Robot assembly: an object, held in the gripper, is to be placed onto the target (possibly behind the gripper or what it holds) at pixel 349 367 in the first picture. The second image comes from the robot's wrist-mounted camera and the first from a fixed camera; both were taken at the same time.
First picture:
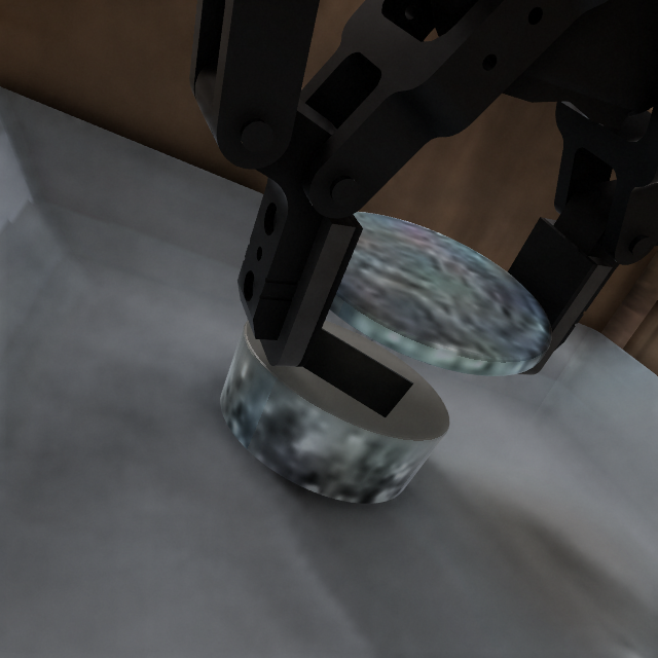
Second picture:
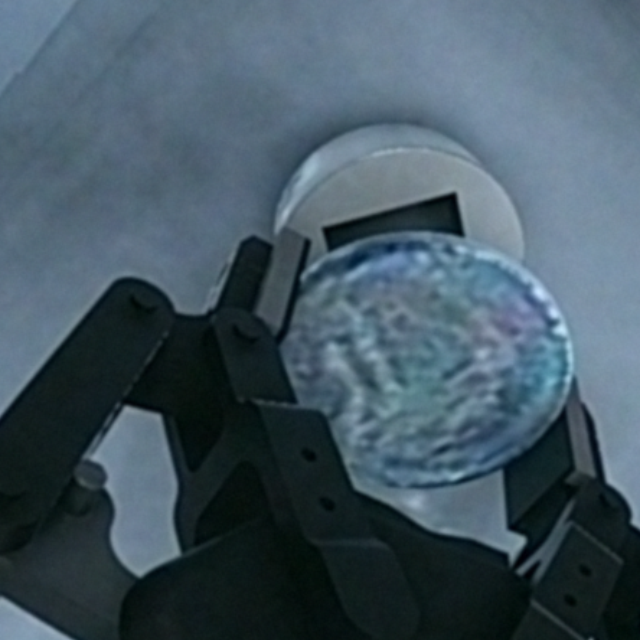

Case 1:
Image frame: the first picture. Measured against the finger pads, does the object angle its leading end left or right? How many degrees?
0 degrees
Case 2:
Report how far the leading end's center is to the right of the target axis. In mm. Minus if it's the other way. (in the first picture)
6.6
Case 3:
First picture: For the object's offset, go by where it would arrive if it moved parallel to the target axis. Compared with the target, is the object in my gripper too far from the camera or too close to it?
It's too close to the camera.
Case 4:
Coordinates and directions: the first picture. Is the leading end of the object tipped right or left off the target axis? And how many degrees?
right, 3 degrees
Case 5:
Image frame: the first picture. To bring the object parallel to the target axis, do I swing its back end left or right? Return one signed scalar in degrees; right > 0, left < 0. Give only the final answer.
3
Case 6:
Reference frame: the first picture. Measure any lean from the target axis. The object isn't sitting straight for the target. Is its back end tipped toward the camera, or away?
Toward
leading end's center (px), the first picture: (420, 291)
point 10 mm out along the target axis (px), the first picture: (366, 336)
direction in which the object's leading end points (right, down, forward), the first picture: [-0.32, 0.80, 0.51]
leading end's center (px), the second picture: (416, 365)
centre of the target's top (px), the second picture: (403, 268)
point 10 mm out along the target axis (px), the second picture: (412, 289)
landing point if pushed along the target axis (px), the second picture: (391, 299)
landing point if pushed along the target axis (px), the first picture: (368, 386)
